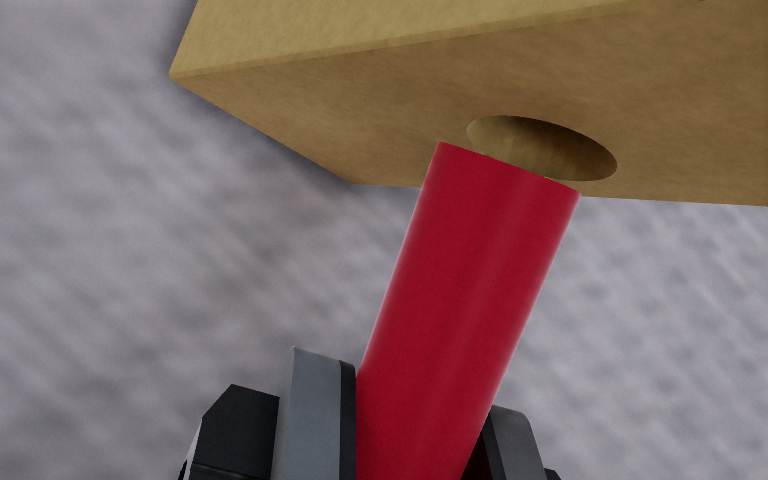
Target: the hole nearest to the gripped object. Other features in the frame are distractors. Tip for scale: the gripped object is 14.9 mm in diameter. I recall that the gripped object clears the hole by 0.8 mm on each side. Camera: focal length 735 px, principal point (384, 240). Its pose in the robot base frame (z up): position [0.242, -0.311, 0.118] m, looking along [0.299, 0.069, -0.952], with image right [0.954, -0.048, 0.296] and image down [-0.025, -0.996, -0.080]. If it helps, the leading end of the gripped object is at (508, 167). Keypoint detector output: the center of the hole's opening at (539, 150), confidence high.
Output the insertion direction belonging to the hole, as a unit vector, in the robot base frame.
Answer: [0.38, 0.93, 0.00]
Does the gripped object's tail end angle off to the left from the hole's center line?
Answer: yes
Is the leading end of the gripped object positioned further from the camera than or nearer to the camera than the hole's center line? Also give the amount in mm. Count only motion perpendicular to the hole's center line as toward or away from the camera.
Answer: 7 mm nearer
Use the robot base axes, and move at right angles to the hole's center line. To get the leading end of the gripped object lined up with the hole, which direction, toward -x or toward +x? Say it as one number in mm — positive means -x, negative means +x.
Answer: -5
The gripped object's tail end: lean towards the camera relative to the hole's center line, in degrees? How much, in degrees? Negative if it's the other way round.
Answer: -16
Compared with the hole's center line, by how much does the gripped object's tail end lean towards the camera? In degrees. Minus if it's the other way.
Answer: -16
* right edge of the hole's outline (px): (615, 171)
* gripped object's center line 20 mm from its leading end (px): (437, 352)
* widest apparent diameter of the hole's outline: 155 px
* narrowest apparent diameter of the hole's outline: 54 px
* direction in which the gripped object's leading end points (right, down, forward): [0.34, -0.93, -0.11]
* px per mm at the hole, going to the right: 9.3
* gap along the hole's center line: 5 mm
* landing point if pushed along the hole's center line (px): (523, 120)
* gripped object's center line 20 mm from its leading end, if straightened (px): (448, 361)
